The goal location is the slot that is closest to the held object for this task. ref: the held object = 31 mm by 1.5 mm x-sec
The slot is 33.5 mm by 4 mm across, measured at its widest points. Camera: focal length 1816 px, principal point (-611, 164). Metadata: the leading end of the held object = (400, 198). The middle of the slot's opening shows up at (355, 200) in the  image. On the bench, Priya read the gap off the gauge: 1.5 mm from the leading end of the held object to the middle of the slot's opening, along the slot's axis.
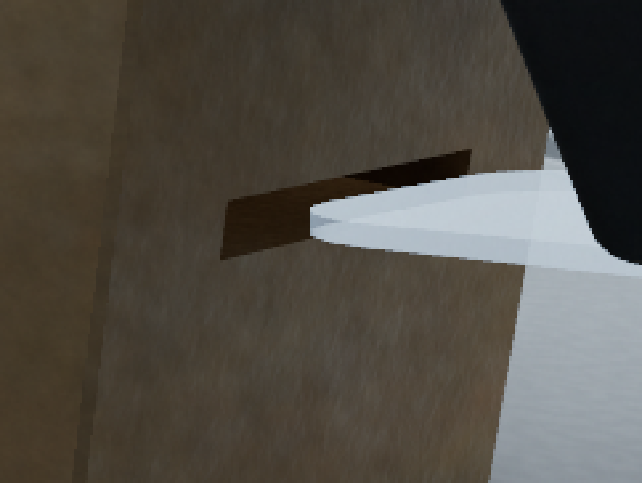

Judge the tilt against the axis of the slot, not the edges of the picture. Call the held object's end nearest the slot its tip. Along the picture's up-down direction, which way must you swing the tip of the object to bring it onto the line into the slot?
Upward
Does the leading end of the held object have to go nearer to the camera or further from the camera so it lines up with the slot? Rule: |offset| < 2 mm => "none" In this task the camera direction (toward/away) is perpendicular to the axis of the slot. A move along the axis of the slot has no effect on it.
nearer
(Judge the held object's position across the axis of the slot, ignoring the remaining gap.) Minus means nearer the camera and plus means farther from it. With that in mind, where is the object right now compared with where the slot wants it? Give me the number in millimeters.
+3.2 mm
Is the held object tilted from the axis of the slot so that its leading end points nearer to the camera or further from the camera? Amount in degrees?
further, 7°
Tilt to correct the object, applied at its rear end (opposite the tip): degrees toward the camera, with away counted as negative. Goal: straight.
-7°
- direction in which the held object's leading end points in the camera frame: [-0.51, -0.06, 0.86]
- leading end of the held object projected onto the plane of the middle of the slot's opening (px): (378, 194)
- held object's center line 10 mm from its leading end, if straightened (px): (558, 230)
